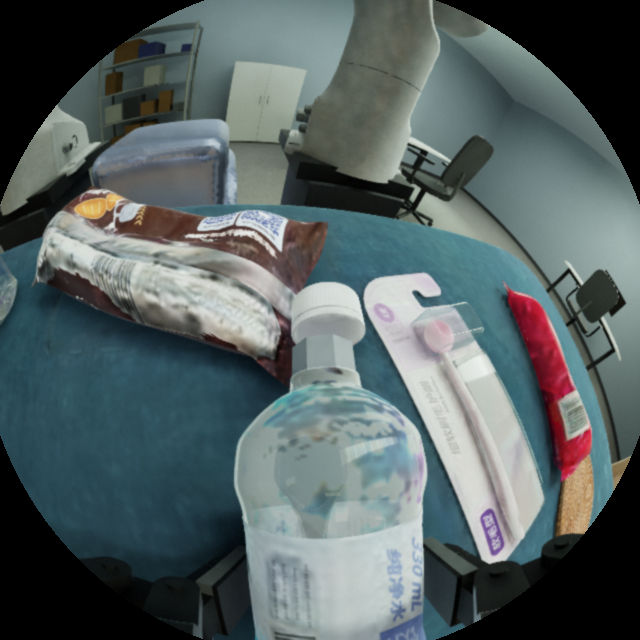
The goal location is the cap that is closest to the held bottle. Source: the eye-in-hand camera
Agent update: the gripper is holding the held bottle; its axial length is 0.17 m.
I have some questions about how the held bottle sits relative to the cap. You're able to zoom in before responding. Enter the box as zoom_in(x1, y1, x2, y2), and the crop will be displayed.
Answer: zoom_in(170, 230, 510, 570)
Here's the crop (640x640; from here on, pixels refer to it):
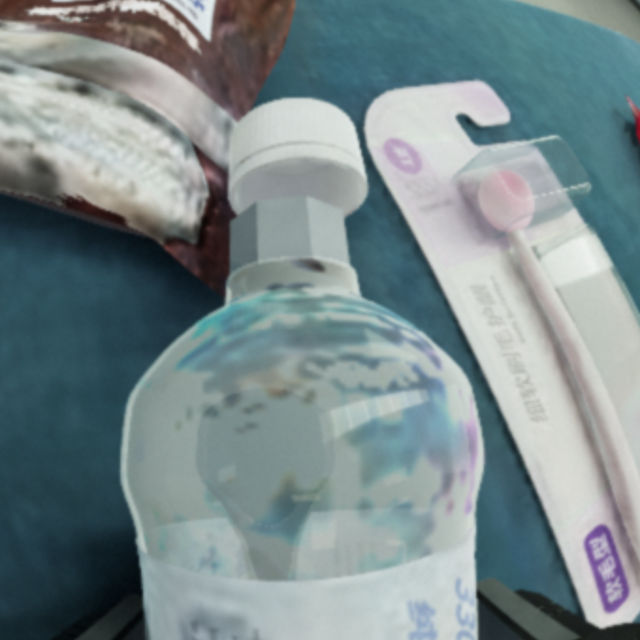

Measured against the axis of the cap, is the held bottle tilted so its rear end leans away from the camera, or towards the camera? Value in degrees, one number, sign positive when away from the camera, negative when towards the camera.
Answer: -1

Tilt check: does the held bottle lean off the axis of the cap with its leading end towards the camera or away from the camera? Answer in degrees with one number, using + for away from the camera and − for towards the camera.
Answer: 1

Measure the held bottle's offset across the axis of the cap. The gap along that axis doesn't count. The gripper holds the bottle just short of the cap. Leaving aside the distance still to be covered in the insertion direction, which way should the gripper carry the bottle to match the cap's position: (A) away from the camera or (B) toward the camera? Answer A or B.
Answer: B

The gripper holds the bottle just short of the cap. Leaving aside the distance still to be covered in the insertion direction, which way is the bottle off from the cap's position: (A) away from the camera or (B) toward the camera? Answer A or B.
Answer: A

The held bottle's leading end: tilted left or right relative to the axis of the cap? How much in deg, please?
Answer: Right, 1°
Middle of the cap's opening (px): (298, 198)
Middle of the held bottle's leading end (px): (288, 226)
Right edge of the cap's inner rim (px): (362, 193)
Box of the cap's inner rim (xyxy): [234, 160, 362, 228]
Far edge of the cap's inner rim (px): (300, 228)
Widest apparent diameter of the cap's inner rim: 128 px
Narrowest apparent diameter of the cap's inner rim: 67 px
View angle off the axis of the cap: 59°
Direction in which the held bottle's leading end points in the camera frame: [-0.05, -0.81, 0.59]
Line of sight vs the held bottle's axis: 62°
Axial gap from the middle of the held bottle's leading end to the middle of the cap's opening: 5.8 mm
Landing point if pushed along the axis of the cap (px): (286, 203)
